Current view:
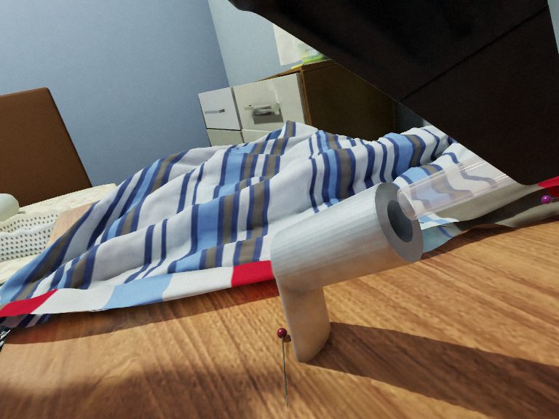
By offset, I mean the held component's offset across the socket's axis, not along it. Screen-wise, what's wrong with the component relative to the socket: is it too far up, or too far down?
It's too far up on the screen.
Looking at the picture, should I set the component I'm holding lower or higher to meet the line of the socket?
lower
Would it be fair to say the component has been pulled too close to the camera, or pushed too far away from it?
pushed
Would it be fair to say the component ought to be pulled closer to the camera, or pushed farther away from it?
pulled
